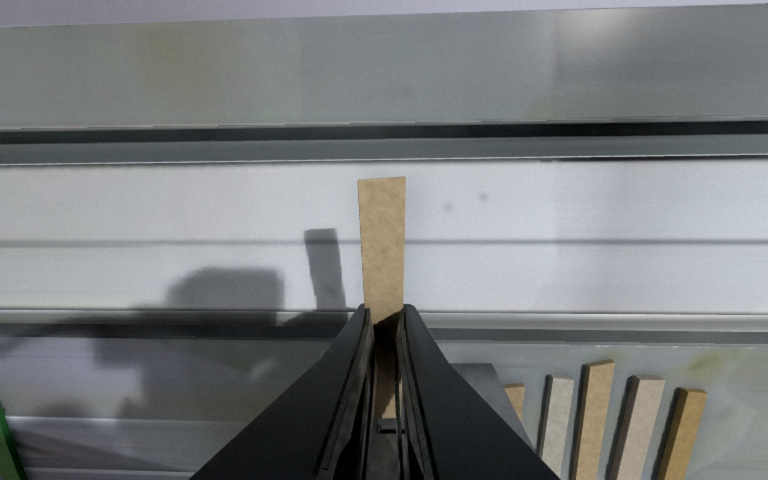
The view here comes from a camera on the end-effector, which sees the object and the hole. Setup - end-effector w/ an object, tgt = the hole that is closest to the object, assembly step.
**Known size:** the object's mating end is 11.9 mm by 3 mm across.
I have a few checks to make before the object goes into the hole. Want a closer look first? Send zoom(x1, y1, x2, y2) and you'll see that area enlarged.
zoom(300, 310, 450, 460)
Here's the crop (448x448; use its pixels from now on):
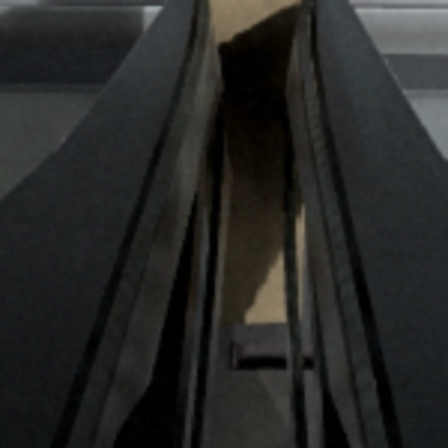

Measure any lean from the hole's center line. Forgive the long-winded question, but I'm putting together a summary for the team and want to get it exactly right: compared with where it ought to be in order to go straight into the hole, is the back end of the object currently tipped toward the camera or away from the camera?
Toward

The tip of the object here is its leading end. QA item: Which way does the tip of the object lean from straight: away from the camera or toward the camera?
The tip leans 7° away from the camera.

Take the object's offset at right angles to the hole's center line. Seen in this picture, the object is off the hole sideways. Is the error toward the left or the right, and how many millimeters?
Toward the left, 3.3 mm

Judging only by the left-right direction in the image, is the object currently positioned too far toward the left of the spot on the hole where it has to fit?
Yes

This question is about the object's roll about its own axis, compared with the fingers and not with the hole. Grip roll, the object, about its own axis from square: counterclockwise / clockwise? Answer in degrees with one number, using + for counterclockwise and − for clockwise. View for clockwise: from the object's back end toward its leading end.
-1

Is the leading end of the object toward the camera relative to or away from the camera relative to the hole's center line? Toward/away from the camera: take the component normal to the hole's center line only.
Away

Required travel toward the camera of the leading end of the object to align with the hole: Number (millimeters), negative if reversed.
3.7

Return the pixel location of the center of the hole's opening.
[283, 356]

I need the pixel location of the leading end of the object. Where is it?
[256, 315]

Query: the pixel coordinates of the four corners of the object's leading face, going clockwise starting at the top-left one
[212, 304], [301, 305], [301, 327], [211, 325]

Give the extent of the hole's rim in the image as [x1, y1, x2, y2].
[232, 343, 334, 369]

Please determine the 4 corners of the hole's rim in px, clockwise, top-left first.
[234, 343], [333, 344], [334, 369], [232, 368]

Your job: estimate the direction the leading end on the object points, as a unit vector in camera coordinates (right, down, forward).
[0.02, 0.93, 0.36]

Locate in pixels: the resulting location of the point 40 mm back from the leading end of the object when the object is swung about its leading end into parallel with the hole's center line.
[249, 35]

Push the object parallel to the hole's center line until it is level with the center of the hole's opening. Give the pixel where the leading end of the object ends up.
[257, 332]
